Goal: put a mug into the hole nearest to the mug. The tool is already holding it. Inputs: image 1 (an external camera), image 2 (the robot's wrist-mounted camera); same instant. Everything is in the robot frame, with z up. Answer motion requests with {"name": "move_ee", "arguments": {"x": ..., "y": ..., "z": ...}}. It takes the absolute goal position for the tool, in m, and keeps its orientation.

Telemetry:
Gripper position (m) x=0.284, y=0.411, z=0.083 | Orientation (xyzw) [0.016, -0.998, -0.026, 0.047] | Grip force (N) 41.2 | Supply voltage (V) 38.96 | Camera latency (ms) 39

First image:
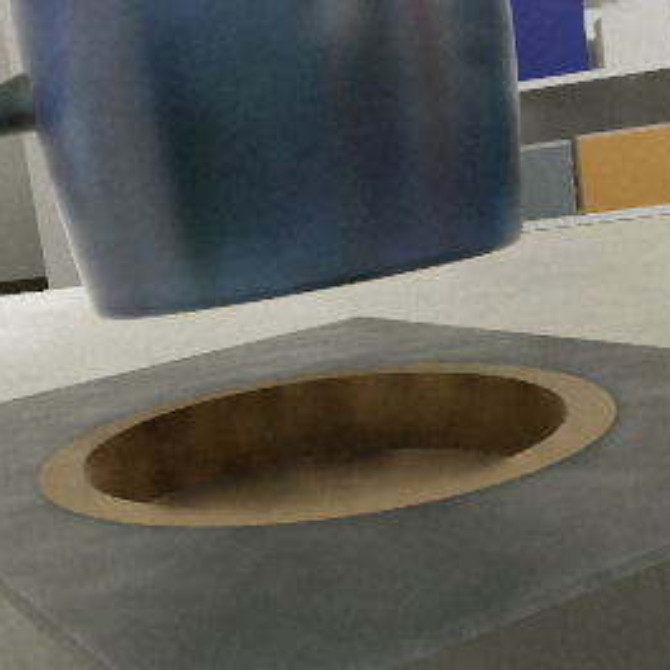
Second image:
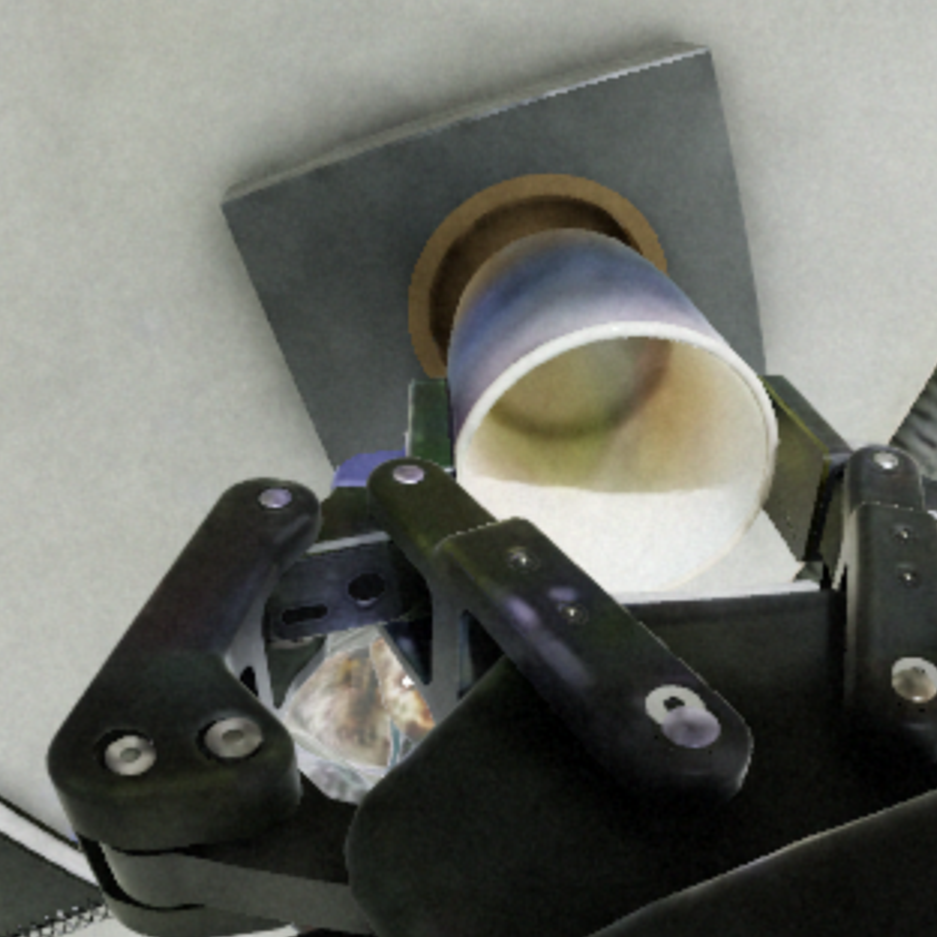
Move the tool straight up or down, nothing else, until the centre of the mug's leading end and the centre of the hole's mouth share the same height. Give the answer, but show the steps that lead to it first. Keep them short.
Now at x=0.284, y=0.411, z=0.083
Move by x=0.000, y=0.000, z=-0.019
x: 0.284 + 0.000 = 0.284
y: 0.411 + 0.000 = 0.411
z: 0.083 - 0.019 = 0.064
Final answer: {"name": "move_ee", "arguments": {"x": 0.284, "y": 0.411, "z": 0.064}}
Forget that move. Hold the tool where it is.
{"name": "move_ee", "arguments": {"x": 0.284, "y": 0.411, "z": 0.083}}
